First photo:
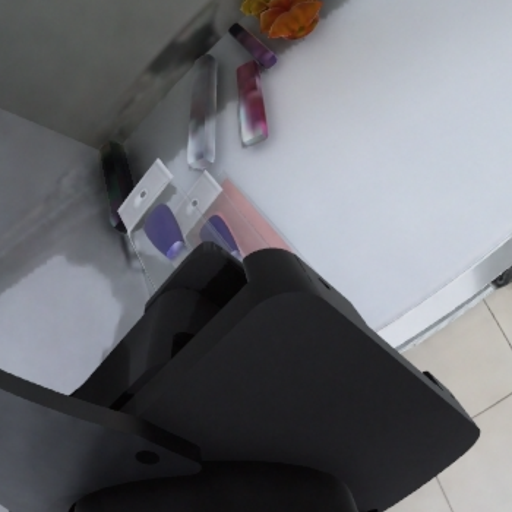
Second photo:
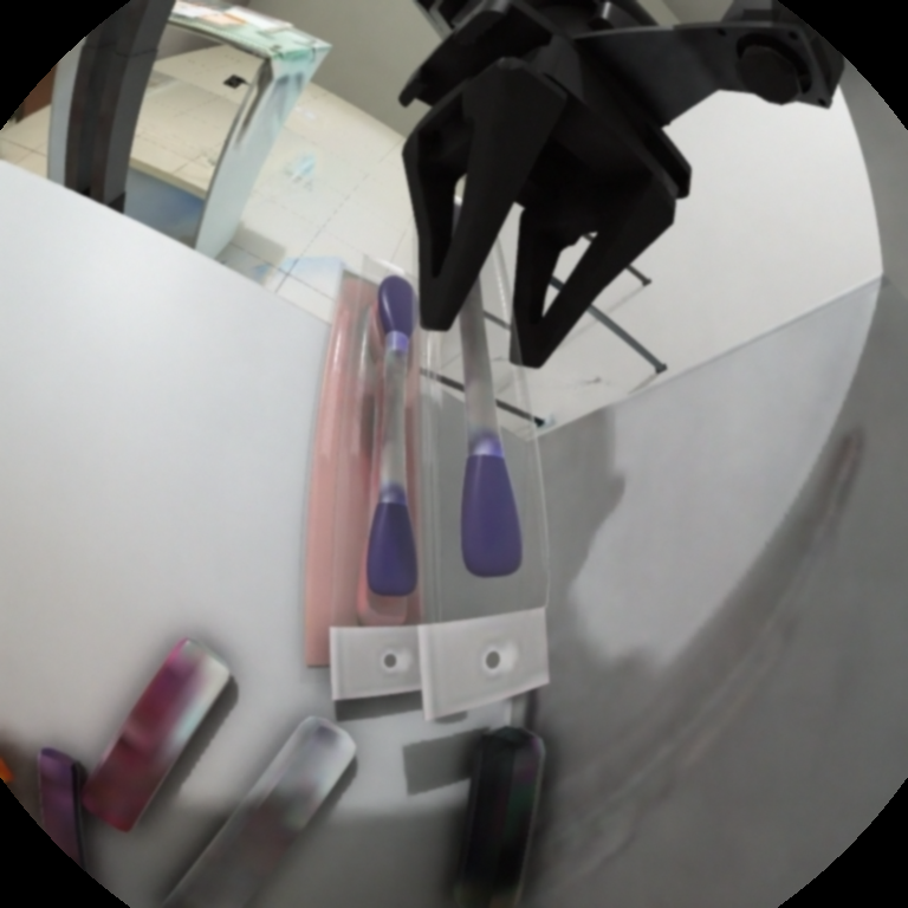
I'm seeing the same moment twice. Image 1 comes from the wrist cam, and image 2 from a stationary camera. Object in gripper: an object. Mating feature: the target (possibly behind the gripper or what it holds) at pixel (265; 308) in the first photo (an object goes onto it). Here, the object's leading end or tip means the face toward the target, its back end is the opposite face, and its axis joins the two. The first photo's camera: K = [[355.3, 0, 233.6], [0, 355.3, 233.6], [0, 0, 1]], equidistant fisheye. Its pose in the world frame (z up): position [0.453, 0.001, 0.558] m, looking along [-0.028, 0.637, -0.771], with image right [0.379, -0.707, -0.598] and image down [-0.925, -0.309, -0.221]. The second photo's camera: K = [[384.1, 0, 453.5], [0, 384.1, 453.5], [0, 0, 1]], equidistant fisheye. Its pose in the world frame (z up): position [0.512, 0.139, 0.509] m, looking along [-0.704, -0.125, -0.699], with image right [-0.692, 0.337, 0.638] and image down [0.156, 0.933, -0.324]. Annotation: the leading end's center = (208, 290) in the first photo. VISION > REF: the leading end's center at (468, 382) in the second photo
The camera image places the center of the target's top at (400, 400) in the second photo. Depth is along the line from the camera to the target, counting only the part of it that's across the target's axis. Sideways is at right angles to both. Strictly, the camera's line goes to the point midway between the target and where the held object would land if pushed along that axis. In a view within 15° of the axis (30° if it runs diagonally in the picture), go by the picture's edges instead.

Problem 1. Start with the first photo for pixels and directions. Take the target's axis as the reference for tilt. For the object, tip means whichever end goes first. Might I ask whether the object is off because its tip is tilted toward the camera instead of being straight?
No
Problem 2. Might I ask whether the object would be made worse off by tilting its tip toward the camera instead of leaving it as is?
No
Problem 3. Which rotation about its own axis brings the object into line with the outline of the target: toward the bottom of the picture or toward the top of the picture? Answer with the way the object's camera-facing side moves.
down
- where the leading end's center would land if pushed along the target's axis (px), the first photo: (252, 296)
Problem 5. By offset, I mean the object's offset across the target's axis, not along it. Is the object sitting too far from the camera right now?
Yes
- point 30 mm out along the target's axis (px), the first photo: (231, 305)
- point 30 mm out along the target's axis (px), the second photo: (448, 364)
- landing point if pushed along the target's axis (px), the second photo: (404, 425)
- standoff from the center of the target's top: 36.9 mm
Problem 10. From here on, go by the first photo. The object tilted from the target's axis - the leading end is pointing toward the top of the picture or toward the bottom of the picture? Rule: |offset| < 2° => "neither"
down
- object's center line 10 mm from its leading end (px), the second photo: (487, 367)
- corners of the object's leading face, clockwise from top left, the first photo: (159, 158), (387, 432), (295, 498), (119, 211)
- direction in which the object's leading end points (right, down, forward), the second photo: [-0.57, 0.30, 0.77]
